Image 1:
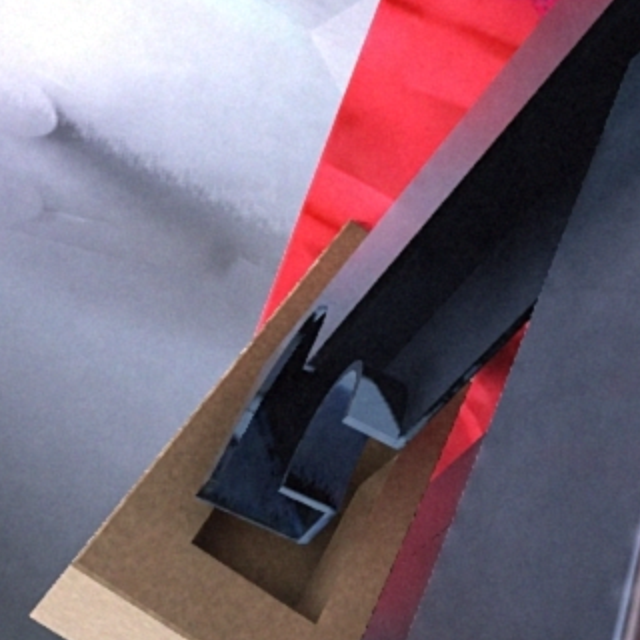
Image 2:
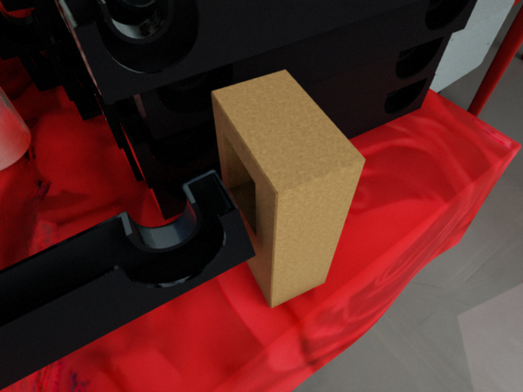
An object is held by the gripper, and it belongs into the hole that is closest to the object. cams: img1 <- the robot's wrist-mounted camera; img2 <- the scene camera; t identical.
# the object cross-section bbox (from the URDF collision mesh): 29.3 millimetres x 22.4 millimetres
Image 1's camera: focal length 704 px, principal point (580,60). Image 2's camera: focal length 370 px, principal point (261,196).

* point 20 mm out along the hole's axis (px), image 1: (349,455)
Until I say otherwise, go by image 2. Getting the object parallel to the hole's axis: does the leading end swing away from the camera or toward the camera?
away
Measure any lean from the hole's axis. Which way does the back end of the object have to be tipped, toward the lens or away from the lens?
Toward the lens
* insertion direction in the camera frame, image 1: [-0.60, 0.65, 0.47]
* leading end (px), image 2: (235,213)
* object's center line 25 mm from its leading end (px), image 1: (343,380)
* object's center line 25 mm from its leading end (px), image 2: (174,243)
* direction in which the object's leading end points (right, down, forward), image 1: [-0.61, 0.71, 0.35]
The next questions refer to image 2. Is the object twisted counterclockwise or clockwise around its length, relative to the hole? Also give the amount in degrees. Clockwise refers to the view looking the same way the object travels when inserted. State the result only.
8° counterclockwise
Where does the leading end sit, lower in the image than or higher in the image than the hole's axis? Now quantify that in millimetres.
9 mm lower
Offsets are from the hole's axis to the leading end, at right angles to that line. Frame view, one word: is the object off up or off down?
down
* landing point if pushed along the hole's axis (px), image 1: (269,460)
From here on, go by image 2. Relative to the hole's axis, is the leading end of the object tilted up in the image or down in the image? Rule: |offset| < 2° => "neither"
up
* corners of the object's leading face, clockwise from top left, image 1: (263,364), (353,409), (304,546), (193,497)
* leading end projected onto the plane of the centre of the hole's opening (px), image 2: (251,206)
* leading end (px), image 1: (282,448)
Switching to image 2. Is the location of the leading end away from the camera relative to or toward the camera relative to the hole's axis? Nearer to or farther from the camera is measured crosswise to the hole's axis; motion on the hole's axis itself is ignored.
toward
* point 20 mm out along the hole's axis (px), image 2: (192,204)
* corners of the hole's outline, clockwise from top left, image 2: (222,130), (255,183), (256,237), (229,188)
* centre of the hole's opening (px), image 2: (240,186)
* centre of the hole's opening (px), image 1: (307,492)
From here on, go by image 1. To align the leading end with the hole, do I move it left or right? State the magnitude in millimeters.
9 mm right
